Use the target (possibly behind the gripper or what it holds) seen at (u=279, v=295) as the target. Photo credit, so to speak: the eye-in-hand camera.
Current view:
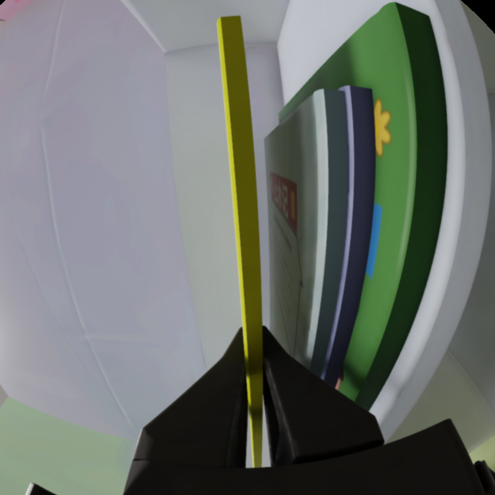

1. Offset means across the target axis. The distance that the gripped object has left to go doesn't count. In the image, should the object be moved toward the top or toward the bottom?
Bottom

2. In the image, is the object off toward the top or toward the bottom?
Top

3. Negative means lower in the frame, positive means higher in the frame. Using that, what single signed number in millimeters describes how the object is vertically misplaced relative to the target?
+9.8 mm
